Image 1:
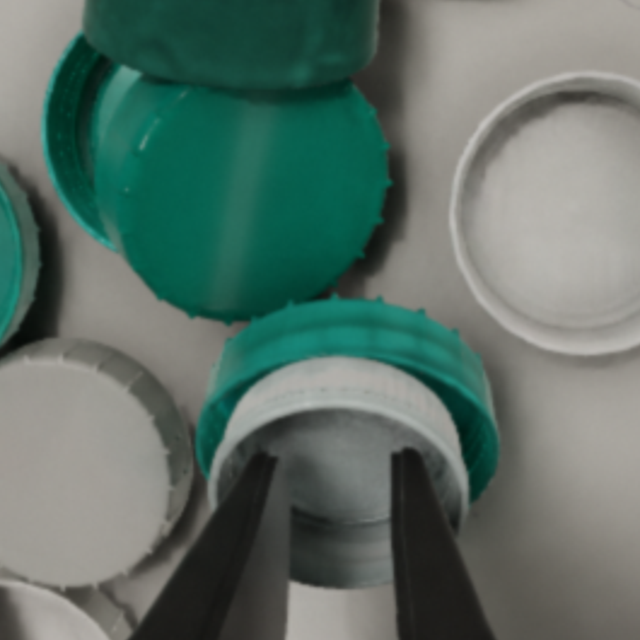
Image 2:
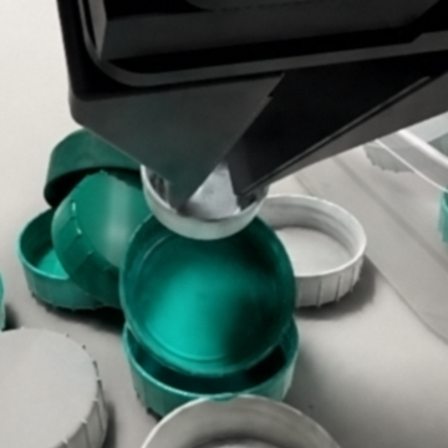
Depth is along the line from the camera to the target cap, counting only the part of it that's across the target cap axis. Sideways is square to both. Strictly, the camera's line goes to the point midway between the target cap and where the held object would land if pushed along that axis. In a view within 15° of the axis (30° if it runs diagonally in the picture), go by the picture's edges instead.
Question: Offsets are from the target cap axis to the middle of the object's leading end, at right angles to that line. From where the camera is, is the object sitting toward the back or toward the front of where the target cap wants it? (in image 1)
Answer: front
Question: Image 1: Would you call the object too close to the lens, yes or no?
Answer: Yes
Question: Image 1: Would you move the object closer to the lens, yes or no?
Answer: No
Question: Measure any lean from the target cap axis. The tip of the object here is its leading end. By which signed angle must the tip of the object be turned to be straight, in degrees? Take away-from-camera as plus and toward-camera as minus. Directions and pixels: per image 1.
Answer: -11°
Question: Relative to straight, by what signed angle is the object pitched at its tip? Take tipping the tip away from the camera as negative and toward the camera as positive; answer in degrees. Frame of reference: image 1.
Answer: -11°
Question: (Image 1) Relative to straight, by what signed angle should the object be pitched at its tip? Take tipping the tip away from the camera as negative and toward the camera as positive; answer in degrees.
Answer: +11°
